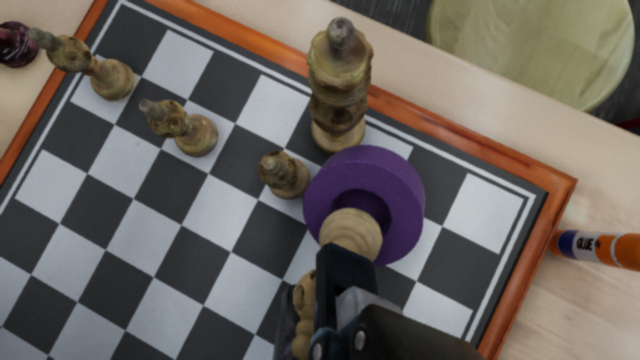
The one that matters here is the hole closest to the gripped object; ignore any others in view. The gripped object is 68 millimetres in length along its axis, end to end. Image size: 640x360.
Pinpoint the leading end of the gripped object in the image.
(352, 233)
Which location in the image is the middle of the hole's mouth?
(359, 217)
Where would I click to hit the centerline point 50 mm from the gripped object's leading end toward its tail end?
(318, 312)
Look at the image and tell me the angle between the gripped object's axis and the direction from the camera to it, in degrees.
36.2 deg
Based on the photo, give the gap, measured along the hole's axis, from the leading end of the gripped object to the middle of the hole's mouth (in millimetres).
10.0 mm
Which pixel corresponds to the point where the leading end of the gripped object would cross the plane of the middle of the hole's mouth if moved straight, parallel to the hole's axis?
(356, 222)
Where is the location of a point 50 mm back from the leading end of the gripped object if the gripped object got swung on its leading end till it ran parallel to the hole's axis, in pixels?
(320, 312)
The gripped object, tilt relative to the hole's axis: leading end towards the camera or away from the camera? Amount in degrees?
Towards, 0.3 deg
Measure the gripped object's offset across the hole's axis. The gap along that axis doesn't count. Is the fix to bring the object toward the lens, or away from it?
Toward the lens, 3.2 mm.
